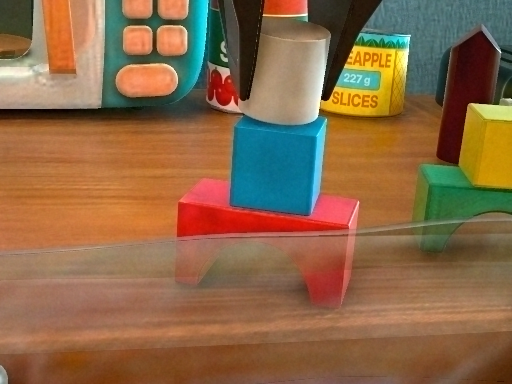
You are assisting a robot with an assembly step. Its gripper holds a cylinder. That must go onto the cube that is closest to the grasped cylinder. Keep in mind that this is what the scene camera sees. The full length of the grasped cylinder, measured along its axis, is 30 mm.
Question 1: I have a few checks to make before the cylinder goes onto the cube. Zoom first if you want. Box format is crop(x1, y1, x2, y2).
crop(200, 0, 410, 210)
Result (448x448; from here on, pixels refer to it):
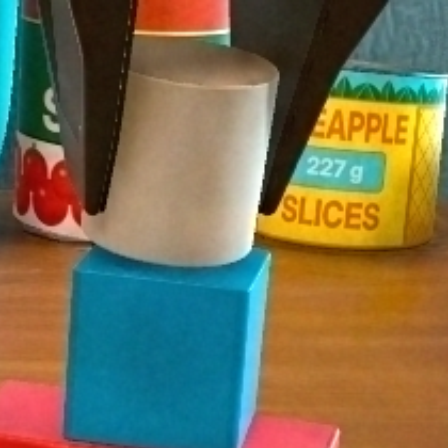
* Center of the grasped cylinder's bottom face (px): (166, 235)
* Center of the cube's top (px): (174, 259)
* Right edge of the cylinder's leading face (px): (251, 247)
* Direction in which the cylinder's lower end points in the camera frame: [-0.12, 0.90, 0.43]
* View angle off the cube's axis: 77°
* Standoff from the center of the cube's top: 3.1 mm
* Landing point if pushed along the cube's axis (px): (164, 254)

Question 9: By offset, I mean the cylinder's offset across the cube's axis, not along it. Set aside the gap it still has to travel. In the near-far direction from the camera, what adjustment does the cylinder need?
Move it nearer the camera.

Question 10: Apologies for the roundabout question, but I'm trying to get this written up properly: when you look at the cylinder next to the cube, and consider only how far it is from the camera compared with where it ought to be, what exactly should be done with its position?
Move it closer to the camera

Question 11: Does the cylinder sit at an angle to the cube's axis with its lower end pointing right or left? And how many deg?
Left, 3°

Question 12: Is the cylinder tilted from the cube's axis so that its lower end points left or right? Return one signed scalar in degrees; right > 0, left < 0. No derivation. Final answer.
-3

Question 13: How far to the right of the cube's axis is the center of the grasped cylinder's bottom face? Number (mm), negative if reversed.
-1.7

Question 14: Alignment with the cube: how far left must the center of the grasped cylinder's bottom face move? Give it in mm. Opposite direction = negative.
-1.7

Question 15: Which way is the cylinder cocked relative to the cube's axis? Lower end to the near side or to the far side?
Far side

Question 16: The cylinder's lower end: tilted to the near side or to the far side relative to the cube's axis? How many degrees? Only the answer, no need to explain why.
Far side, 7°
